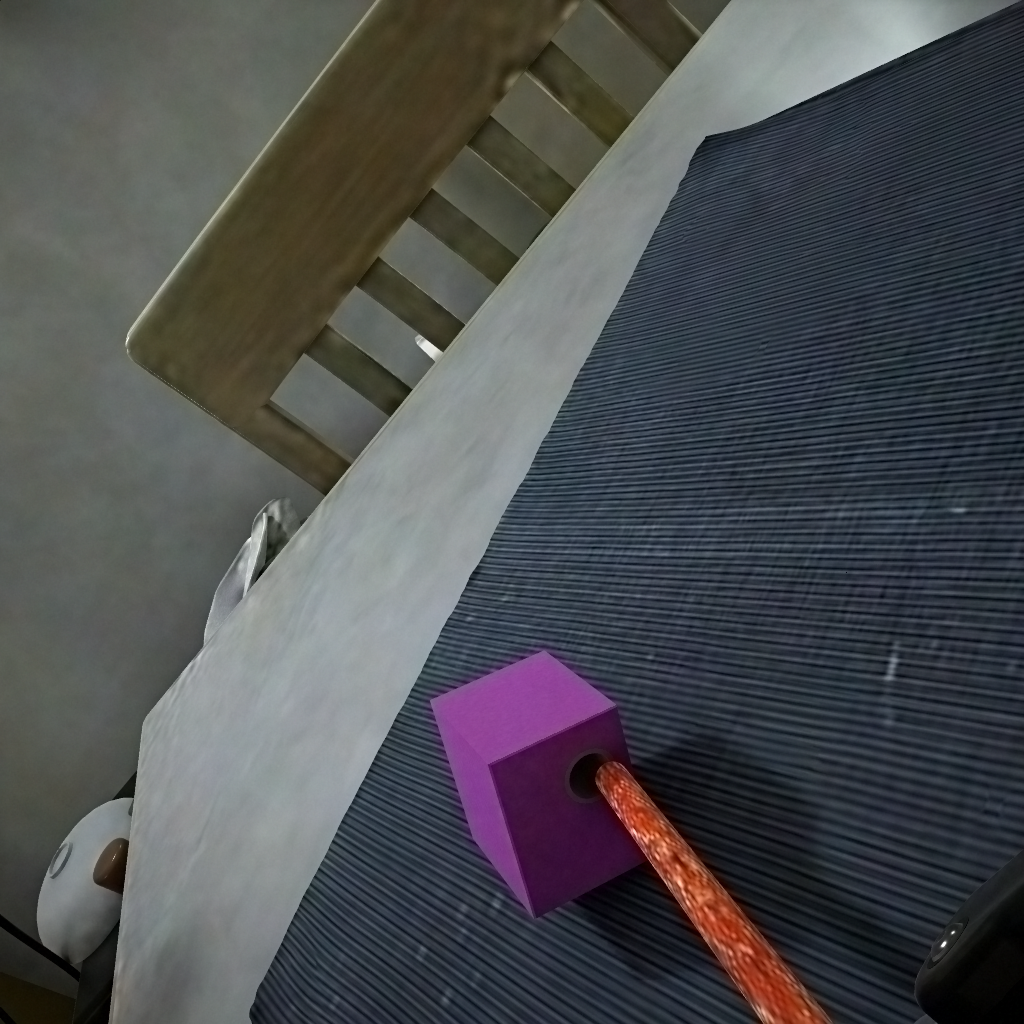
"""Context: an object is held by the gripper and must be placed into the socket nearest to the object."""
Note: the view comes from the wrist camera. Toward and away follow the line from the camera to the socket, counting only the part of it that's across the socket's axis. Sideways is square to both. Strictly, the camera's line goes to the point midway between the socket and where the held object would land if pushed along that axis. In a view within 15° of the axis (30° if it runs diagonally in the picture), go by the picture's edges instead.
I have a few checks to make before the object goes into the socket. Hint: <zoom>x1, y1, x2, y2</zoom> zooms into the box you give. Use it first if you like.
<zoom>510, 720, 670, 880</zoom>
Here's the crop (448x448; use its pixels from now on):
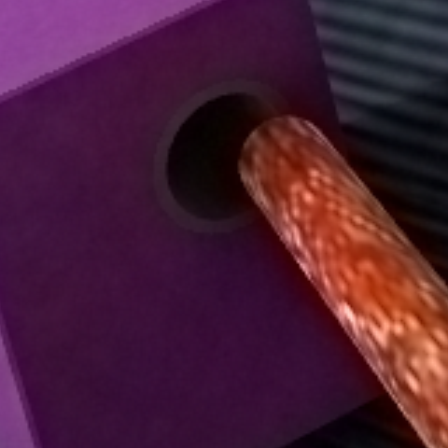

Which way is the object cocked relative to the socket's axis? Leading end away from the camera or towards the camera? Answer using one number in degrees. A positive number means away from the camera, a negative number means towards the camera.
15

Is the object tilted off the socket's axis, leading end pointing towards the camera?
no

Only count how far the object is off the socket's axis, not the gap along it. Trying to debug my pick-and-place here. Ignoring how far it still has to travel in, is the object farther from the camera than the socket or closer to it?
Farther
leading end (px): (283, 160)
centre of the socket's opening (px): (227, 156)
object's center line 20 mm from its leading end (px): (341, 237)
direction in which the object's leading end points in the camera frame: [-0.16, -0.09, 0.98]
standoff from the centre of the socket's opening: 1.8 mm
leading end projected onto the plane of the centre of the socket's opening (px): (274, 152)
